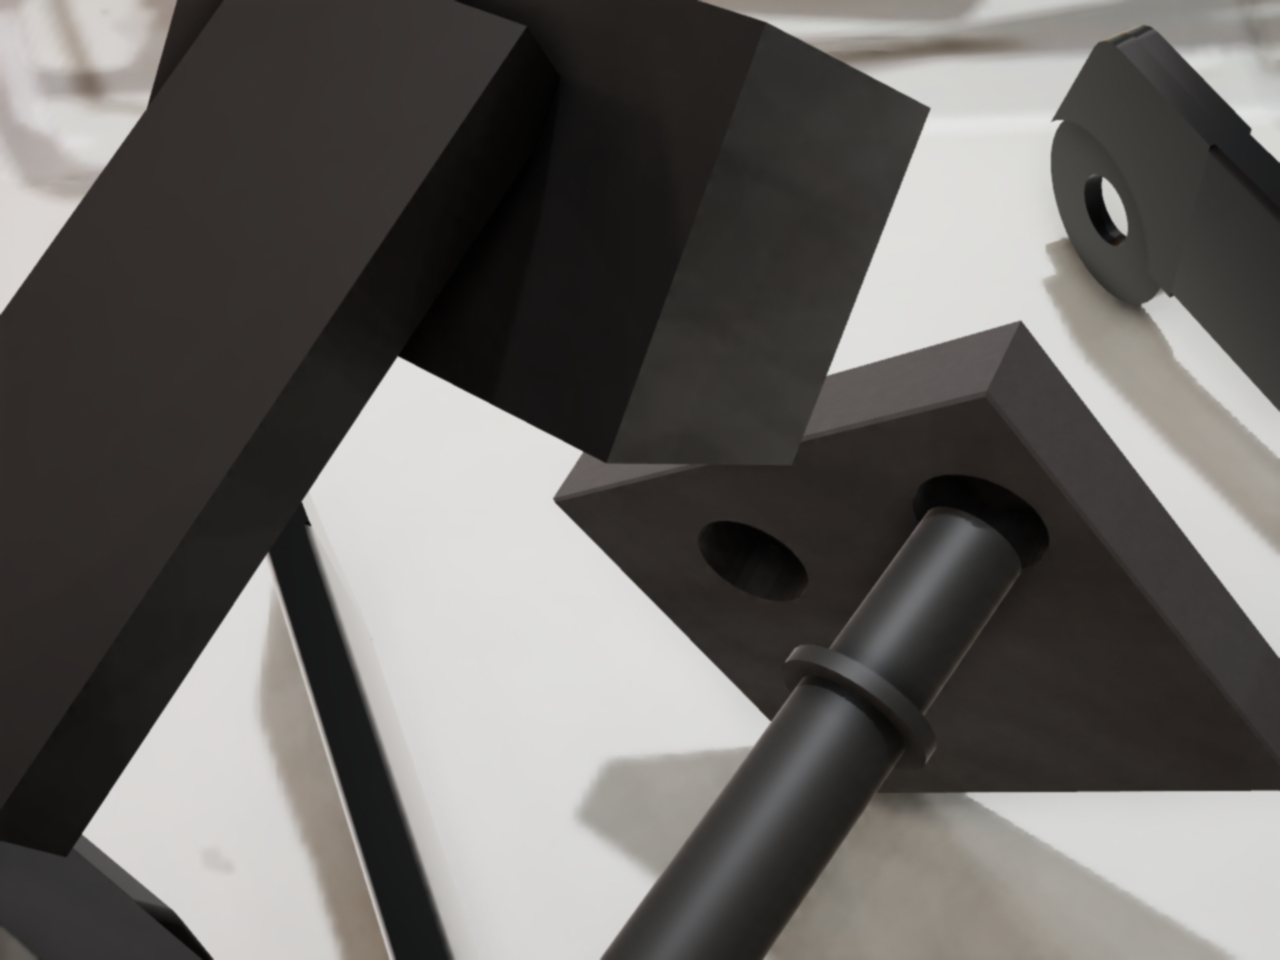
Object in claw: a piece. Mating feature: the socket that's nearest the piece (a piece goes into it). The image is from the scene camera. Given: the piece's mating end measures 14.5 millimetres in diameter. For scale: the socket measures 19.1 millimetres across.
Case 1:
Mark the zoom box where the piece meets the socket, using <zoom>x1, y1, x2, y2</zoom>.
<zoom>680, 280, 1200, 800</zoom>
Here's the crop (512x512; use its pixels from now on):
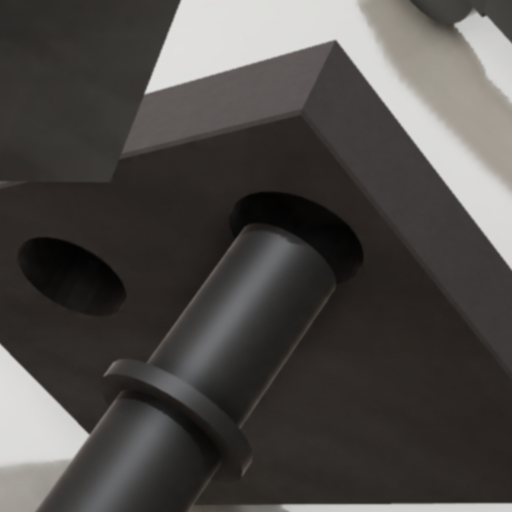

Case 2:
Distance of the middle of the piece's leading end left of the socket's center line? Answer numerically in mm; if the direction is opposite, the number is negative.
-0.3

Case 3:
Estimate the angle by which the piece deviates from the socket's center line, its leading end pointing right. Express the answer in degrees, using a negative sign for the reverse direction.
9.1

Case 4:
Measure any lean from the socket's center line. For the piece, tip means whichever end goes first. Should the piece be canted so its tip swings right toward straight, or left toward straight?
Left

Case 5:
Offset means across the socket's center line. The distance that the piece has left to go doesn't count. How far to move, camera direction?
0.9 mm away from the camera.

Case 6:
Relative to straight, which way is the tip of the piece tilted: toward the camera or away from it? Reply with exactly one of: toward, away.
toward

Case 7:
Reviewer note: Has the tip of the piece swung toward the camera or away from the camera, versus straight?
The tip has swung 8.1° toward the camera.

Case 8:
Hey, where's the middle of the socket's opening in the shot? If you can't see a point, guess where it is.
(295, 239)

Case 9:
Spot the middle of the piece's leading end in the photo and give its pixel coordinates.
(287, 259)

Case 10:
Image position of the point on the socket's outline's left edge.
(230, 210)

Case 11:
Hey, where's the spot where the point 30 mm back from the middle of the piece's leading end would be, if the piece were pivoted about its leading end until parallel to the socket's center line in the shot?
(205, 438)

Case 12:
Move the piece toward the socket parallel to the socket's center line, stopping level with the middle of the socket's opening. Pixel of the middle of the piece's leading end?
(298, 236)
